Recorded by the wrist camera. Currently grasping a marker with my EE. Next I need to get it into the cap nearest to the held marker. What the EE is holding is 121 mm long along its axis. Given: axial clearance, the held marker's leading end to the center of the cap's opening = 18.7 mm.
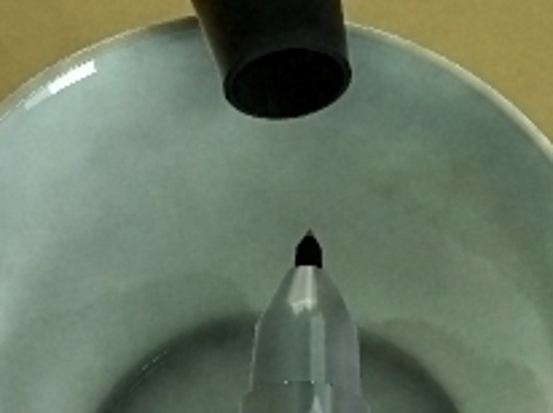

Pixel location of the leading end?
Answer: (309, 228)

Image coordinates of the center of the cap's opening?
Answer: (288, 83)

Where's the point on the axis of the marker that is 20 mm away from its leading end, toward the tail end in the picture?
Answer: (305, 376)

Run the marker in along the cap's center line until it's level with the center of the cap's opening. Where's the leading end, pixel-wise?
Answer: (287, 96)

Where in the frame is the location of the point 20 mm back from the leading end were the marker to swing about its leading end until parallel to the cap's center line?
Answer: (334, 379)

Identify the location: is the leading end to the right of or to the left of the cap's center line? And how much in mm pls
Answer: left, 0.3 mm

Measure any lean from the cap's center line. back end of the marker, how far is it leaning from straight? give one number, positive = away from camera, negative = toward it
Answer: -4°

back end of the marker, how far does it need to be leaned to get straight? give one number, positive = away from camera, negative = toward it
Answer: +4°

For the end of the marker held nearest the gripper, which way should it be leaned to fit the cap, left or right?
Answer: right

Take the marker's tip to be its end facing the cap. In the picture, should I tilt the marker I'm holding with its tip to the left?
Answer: Yes

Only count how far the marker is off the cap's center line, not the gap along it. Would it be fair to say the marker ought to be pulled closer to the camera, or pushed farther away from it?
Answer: pulled

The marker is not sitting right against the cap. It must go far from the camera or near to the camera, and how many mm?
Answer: Near to the camera, by 2.7 mm.
